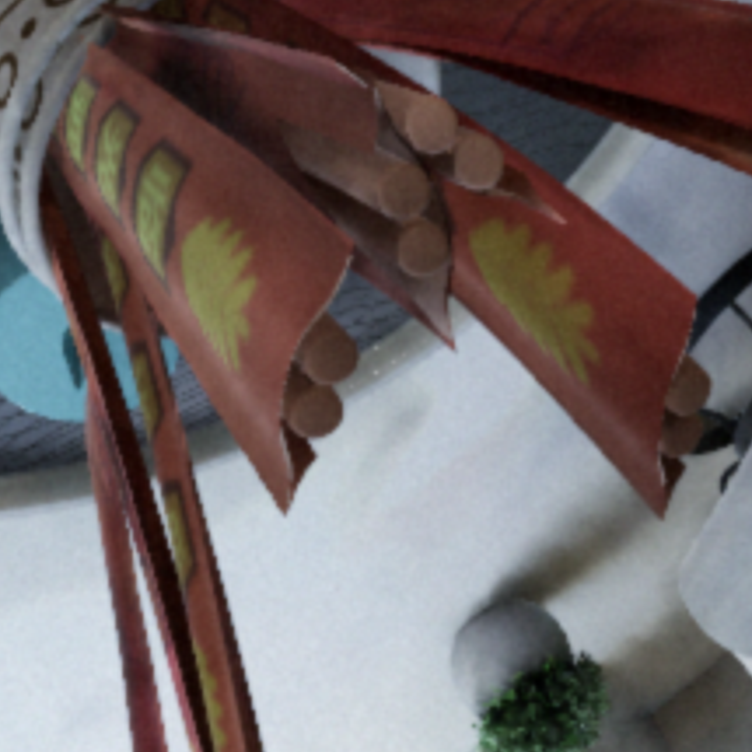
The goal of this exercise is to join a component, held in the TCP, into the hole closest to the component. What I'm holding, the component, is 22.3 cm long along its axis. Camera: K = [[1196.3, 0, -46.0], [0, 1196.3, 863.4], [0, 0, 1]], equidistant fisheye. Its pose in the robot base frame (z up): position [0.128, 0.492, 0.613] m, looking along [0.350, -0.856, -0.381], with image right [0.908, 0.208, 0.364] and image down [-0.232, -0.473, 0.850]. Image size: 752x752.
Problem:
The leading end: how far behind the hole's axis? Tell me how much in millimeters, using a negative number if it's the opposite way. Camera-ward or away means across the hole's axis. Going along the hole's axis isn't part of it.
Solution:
16
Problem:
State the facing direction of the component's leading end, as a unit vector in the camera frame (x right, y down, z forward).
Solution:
[0.01, -0.73, 0.68]
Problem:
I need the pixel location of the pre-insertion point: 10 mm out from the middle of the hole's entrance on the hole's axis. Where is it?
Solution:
(79, 368)
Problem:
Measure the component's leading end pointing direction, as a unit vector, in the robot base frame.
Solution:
[0.42, -0.24, -0.88]
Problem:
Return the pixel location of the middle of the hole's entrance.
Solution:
(78, 346)
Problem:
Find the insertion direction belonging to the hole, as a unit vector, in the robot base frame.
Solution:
[0.42, 0.00, -0.91]
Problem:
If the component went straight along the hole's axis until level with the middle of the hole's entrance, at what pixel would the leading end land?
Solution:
(86, 391)
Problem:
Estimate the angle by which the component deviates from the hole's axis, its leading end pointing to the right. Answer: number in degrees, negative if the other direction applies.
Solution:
-4
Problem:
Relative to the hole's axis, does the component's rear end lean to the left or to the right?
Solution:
Right
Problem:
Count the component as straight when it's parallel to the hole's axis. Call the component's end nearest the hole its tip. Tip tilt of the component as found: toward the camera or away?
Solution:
As found, the tip is tilted 13° away from the camera.
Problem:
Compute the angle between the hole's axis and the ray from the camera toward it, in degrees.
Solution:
36°
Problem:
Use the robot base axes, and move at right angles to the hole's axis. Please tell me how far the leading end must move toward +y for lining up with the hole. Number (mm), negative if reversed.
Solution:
14
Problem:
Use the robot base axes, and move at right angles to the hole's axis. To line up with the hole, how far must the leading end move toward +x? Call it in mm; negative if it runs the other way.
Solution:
-6
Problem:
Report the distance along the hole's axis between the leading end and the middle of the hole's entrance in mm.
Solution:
7 mm
